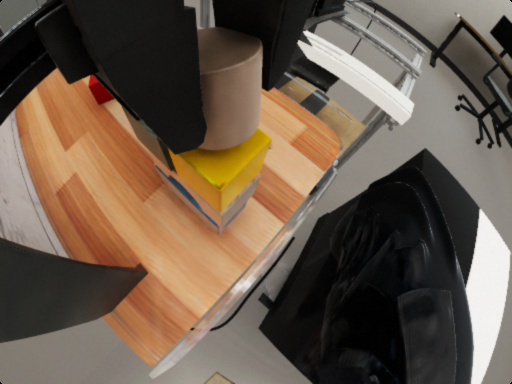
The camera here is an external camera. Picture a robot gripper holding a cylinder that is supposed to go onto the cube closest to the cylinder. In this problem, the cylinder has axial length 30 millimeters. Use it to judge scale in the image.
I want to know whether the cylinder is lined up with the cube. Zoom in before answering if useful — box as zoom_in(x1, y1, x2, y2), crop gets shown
zoom_in(70, 10, 300, 240)
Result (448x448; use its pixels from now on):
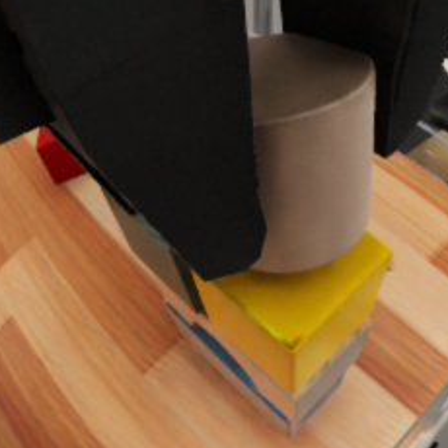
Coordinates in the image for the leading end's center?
(292, 212)
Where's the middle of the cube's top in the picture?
(290, 251)
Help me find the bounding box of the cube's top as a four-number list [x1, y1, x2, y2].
[183, 174, 396, 353]
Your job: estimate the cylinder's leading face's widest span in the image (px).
156
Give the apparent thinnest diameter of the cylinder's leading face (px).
109
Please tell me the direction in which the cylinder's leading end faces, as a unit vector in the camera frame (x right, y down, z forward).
[-0.01, 0.43, 0.90]
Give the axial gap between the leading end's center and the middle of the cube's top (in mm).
4.9
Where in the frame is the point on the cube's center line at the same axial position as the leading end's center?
(290, 236)
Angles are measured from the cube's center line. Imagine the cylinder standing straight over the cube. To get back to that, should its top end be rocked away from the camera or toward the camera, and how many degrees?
Toward the camera, 5 degrees.
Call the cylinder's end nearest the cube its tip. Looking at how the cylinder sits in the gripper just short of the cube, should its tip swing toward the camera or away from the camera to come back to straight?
Its tip should swing 5° away from the camera.
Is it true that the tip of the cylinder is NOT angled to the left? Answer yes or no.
yes
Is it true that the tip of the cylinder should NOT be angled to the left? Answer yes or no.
no
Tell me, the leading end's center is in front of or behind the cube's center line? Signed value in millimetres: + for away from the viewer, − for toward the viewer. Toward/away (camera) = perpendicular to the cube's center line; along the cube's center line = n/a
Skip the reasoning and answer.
+5.5
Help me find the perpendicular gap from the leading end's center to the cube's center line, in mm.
5.5
